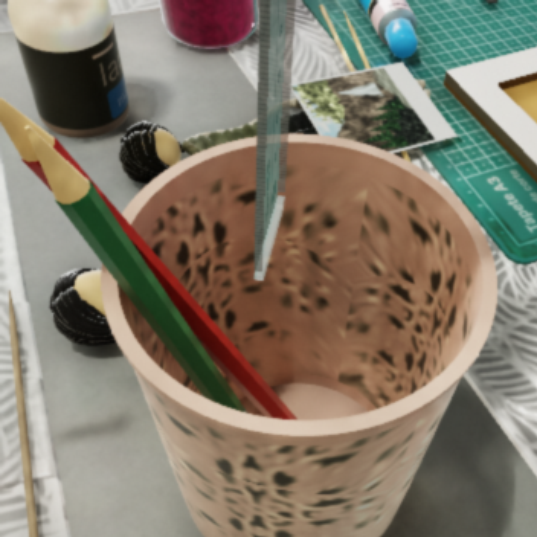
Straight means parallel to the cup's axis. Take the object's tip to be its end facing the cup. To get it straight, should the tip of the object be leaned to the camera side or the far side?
Lean it 6° to the far side.
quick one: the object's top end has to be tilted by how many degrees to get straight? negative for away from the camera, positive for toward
+6°
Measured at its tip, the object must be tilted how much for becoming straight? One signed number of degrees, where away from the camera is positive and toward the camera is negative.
+6°
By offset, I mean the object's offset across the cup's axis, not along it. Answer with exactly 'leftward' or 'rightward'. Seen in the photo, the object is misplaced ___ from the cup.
leftward
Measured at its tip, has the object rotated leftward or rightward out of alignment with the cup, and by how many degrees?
Leftward, 2°
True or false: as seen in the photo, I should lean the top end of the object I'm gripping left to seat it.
True
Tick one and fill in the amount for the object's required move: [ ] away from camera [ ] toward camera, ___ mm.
Toward camera, 3 mm
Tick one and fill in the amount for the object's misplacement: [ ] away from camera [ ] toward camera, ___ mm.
Away from camera, 3 mm
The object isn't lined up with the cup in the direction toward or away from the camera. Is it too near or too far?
Too far
